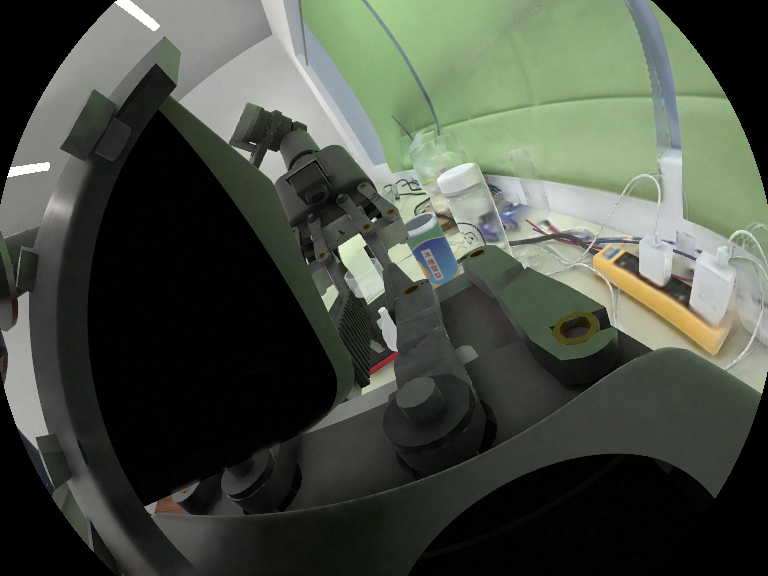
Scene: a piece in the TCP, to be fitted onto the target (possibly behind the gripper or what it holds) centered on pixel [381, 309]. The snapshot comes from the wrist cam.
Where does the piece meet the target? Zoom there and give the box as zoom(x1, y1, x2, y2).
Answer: zoom(340, 240, 440, 340)
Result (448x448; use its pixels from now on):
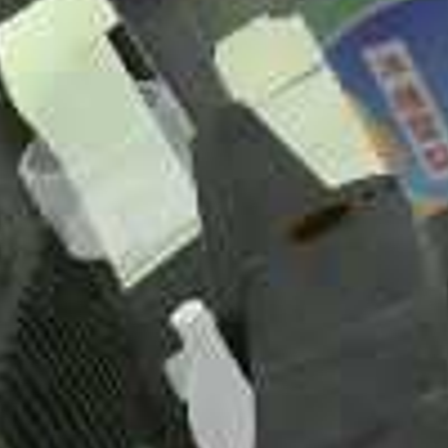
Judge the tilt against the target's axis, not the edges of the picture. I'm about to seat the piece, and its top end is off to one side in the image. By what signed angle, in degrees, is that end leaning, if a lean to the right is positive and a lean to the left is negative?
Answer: 3.4°
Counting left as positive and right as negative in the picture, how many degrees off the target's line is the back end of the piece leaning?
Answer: -3.4°
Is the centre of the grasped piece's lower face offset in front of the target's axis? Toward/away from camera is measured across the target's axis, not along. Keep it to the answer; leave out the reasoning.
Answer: Yes
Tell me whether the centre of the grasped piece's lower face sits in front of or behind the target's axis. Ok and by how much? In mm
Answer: In front, 6.4 mm
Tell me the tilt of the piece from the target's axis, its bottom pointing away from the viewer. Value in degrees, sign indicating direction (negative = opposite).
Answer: 1.2
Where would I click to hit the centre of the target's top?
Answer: (186, 312)
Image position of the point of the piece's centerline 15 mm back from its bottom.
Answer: (100, 141)
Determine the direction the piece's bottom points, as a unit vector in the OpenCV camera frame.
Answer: [0.43, 0.78, 0.46]
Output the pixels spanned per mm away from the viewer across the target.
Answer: 3.9
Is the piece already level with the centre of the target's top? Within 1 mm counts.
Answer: No
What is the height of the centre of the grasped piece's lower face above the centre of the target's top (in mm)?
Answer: 13.4 mm
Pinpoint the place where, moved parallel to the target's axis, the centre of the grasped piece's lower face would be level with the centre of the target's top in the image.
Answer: (214, 324)
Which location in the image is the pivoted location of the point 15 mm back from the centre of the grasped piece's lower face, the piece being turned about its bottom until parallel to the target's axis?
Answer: (93, 144)
